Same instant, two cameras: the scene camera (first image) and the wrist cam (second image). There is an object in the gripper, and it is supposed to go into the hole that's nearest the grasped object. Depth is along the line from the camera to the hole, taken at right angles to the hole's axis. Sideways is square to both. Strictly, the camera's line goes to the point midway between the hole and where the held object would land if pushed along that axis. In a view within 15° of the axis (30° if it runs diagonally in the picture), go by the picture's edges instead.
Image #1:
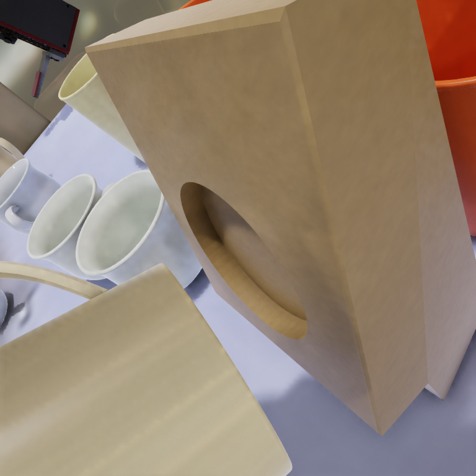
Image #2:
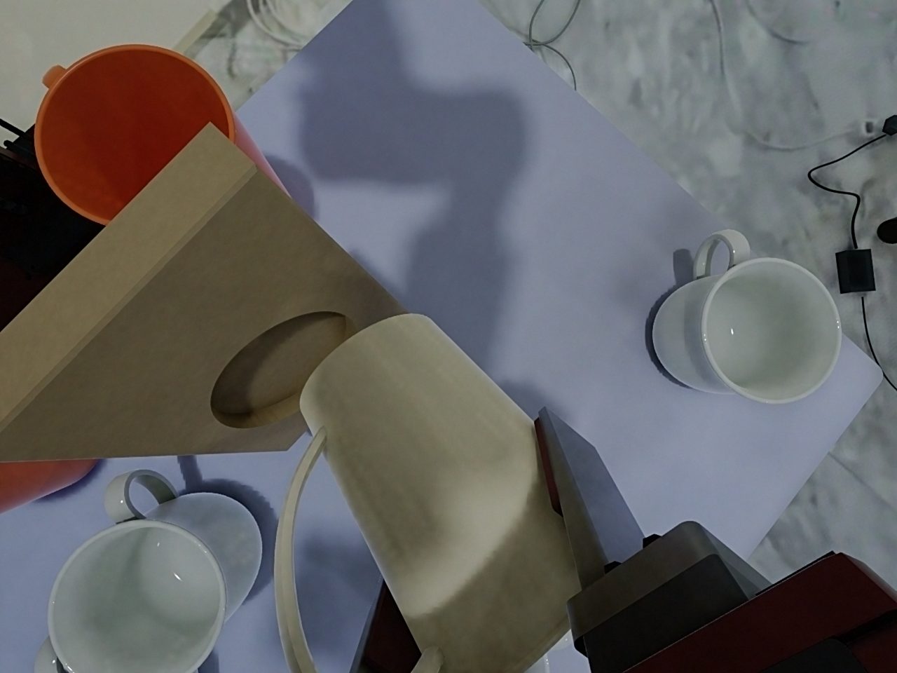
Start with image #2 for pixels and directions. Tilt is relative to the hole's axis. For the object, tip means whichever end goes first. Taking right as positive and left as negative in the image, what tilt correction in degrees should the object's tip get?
-5.9°
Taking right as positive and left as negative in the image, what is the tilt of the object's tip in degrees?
5.9°
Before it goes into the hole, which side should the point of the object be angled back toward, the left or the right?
It should be angled back toward the left.
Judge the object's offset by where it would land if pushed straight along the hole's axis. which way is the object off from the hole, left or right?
right
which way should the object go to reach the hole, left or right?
left
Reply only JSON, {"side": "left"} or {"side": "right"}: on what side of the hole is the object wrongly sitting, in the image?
{"side": "right"}
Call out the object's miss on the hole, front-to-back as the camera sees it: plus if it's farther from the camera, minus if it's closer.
-5 mm
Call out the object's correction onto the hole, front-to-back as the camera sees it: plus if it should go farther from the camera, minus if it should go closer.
+5 mm
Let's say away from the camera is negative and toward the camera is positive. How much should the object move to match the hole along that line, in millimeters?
-5 mm
